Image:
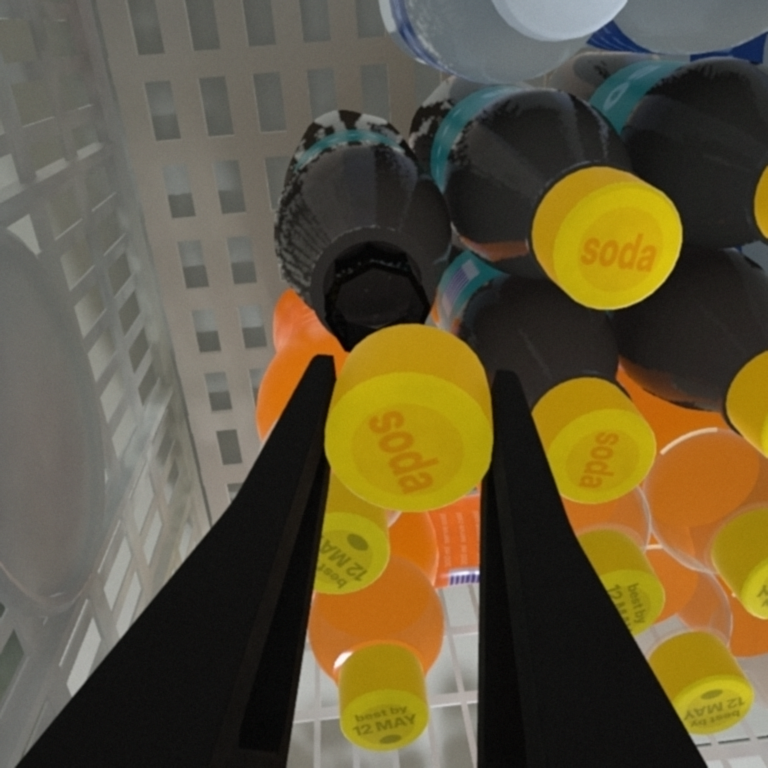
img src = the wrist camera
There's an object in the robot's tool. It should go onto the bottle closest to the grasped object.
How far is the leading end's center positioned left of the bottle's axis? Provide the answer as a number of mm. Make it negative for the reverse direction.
-3.4
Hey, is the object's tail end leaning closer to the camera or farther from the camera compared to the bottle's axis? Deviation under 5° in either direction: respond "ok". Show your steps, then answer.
Leading end at (412, 392)
10 mm back along its center line: (410, 421)
If it were straight, that would be at (419, 418)
The difference has a component of 0.7 px farther from the camera
At about 5.0 px/mm, that's 0.7 / 5.0 = 0.1 mm
Its tail end leans asin(0.1 / 10) = 1° that way, so its leading end points closer to the camera
=> ok
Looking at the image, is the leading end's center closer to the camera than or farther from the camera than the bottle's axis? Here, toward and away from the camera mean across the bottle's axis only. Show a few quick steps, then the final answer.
Leading end at (412, 392), bottle at (377, 313)
Gap along the axis ≈ 28.3 mm
Pushed straight on, it lands at (398, 333)
Its miss has a component of 23.8 px farther from the camera
Scale that way ≈ 4.23 px/mm
Offset = 23.8 / 4.23 = 5.6 mm
=> Farther
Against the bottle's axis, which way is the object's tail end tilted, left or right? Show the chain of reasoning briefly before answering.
Leading end at (412, 392)
10 mm back along its center line: (410, 421)
If it were straight, that would be at (419, 418)
The difference has a component of 9.4 px left
At about 5.8 px/mm, that's 9.4 / 5.8 = 1.6 mm
Its tail end leans asin(1.6 / 10) = 9° that way, so its leading end points right
=> Left
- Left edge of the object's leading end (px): (340, 402)
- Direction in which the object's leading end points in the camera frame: [0.08, -0.49, 0.87]
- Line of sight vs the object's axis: 30°
